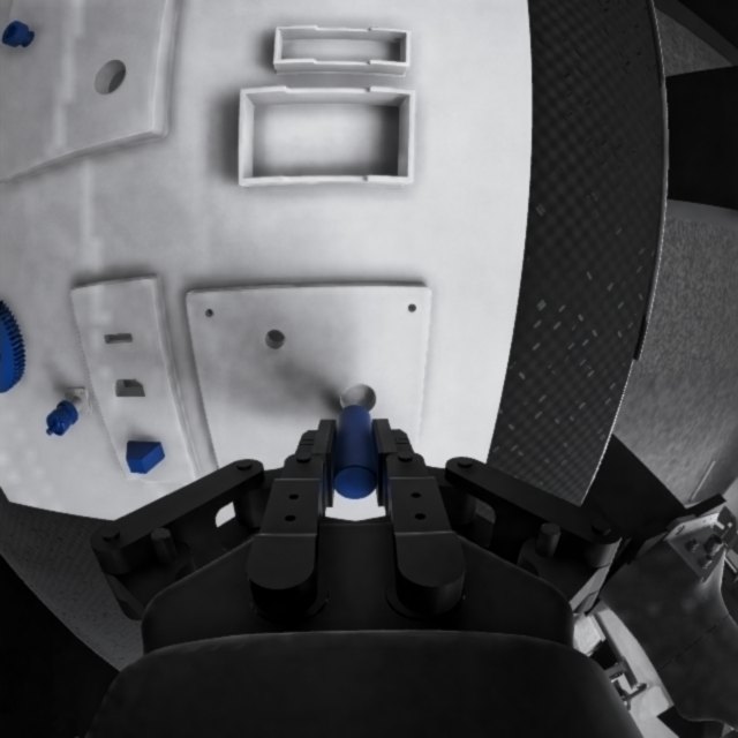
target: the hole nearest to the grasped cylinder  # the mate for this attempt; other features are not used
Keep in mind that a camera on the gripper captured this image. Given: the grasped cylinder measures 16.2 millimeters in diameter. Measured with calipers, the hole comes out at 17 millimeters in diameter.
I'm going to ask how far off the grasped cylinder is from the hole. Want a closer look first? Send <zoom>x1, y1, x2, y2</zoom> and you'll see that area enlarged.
<zoom>260, 350, 440, 530</zoom>
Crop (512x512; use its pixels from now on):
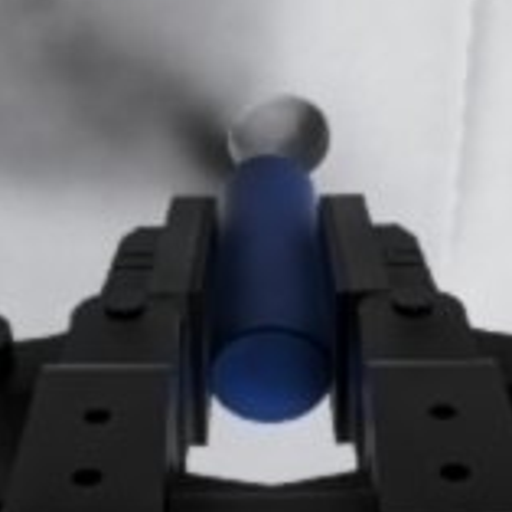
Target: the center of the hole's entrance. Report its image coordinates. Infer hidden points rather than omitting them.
(279, 140)
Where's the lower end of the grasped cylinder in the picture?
(268, 196)
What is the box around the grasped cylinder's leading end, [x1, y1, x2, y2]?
[220, 153, 315, 237]
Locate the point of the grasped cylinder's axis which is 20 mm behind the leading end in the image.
(268, 259)
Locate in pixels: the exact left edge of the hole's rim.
(229, 148)
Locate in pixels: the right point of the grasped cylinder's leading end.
(315, 190)
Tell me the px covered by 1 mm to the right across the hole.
5.8
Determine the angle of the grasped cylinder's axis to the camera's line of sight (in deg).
28.6°
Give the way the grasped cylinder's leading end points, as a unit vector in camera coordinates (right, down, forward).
[-0.04, -0.35, 0.93]
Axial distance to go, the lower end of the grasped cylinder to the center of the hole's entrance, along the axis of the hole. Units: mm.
6.3 mm
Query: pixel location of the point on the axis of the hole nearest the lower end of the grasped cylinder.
(283, 159)
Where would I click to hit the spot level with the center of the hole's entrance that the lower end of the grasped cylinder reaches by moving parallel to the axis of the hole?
(265, 176)
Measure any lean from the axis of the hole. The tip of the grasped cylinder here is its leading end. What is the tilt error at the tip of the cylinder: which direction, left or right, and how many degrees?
Right, 3.7°
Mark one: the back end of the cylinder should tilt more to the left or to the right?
right
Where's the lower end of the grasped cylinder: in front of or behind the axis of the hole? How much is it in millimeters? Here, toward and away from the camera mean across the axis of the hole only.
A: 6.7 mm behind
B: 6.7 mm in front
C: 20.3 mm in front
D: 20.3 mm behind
A
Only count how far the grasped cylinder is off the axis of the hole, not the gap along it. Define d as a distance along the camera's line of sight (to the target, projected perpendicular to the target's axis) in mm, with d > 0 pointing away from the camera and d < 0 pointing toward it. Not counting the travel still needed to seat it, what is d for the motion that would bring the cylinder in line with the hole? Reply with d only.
-6.7
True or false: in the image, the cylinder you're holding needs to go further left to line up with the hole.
False
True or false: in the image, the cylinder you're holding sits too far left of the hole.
True
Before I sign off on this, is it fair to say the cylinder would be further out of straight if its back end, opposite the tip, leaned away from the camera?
No
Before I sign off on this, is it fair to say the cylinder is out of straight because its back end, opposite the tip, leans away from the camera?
No
